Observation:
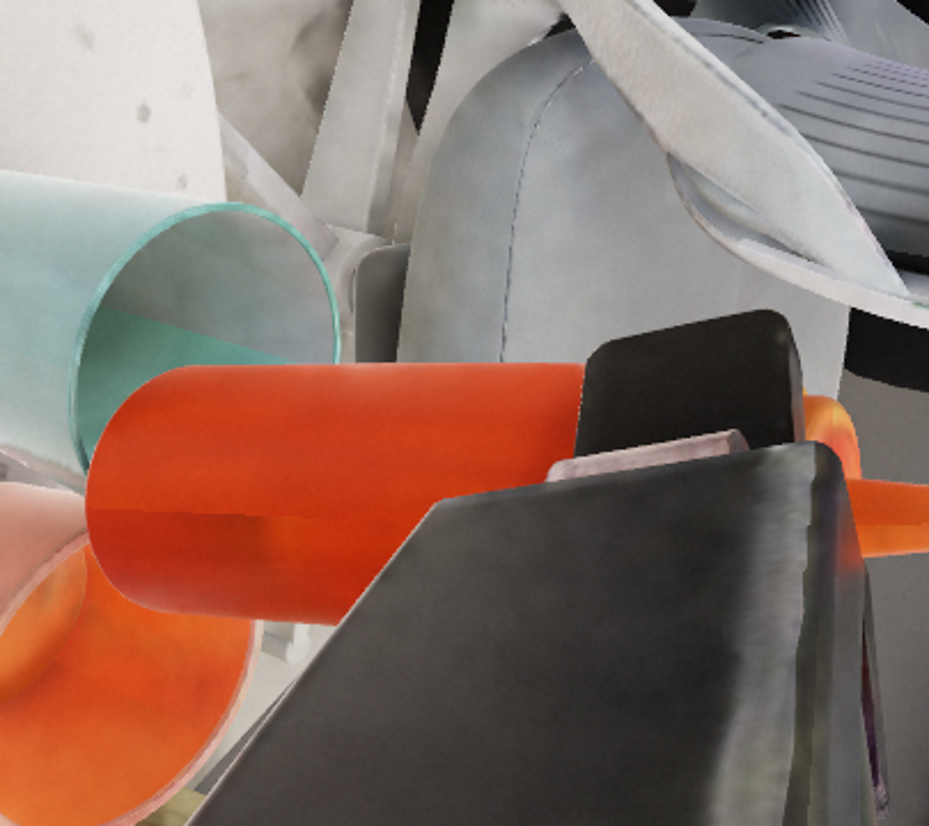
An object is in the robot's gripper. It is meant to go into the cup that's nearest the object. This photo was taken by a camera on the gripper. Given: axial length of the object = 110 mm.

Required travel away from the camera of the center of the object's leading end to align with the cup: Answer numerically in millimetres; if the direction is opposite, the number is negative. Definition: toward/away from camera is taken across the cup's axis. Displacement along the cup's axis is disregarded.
2
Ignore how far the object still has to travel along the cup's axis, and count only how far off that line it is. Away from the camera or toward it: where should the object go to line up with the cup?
Away from it
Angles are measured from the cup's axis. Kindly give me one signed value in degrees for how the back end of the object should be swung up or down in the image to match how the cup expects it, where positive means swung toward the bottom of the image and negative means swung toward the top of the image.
+9°
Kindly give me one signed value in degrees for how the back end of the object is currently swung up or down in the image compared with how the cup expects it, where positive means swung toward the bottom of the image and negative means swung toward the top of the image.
-9°
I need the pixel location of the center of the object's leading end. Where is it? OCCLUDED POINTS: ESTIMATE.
(185, 487)
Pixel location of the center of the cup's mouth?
(220, 372)
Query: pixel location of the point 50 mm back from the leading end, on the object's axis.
(495, 530)
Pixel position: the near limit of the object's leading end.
(85, 460)
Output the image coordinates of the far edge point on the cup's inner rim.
(324, 413)
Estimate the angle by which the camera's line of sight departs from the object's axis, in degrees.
45°
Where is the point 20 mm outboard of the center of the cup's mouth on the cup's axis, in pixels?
(328, 405)
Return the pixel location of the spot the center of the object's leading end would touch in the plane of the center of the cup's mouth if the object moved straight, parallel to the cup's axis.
(168, 481)
